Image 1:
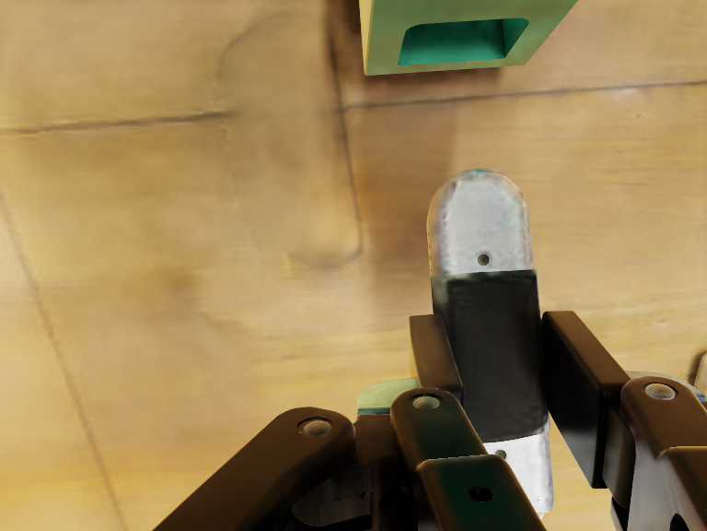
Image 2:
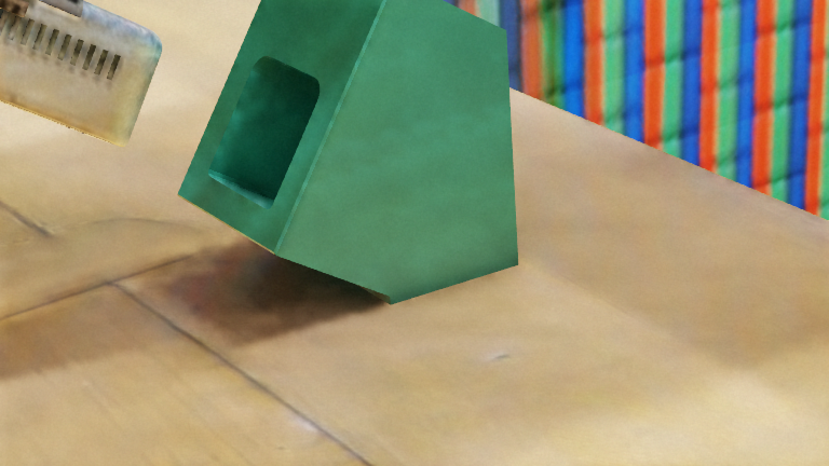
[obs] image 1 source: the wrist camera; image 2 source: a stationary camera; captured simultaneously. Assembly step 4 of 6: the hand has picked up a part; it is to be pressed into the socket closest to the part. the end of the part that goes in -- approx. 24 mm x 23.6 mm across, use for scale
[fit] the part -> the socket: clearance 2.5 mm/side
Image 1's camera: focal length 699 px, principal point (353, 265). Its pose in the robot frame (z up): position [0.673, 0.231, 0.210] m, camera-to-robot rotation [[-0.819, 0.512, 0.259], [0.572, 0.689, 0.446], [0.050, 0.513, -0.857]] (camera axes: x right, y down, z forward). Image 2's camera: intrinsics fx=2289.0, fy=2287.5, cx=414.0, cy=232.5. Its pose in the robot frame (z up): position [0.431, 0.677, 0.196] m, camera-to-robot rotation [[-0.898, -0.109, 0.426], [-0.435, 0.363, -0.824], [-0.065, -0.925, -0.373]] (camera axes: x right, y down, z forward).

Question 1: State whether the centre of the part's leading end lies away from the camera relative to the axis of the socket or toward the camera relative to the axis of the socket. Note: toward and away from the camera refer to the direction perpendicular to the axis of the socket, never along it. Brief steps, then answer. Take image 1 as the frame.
Image 1: leading end at (471, 174), socket at (459, 43)
Image 2: leading end at (138, 92), socket at (264, 129)
Let g be the gap along the axis, d the offset away from image 1's camera, and s the offset to the right in image 1
s ≈ 0.4 mm
In image 1 it looks 31.0 mm out along the axis: 0.95 g + 0.31 d = 31.0
In image 2 it looks 2.5 mm across the axis (down is positive): 0.99 d - 0.14 s = 2.5
Solving: g = 31.8 mm, d = 2.6 mm
So: Away

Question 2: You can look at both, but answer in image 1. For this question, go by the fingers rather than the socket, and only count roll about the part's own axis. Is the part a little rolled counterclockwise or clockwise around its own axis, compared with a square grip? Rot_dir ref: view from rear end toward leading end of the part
Counterclockwise

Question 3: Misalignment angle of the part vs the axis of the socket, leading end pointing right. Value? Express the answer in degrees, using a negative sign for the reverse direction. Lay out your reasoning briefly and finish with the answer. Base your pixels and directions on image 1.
Leading end at (471, 174)
50 mm back along its center line: (488, 377)
If it were straight, that would be at (486, 377)
The difference has a component of 2.0 px right
At about 4.16 px/mm, that's 2.0 / 4.16 = 0.5 mm
Its rear end leans asin(0.5 / 50) = 1° that way, so its leading end points left
So: -1

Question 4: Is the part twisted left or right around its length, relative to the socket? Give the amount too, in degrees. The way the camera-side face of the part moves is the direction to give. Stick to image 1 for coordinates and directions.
Left, 6°
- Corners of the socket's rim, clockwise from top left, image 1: (406, 24), (534, 16), (504, 58), (396, 65)
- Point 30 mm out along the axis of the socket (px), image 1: (469, 165)
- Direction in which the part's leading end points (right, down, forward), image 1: [-0.08, -1.00, 0.03]
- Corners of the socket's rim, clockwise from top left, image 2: (259, 51), (325, 82), (269, 211), (206, 174)
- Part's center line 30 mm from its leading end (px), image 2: (13, 42)
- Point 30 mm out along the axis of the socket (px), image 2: (148, 83)
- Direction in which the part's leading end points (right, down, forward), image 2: [0.74, 0.29, 0.61]
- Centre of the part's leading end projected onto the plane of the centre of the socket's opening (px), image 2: (261, 141)
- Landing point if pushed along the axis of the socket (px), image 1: (461, 46)
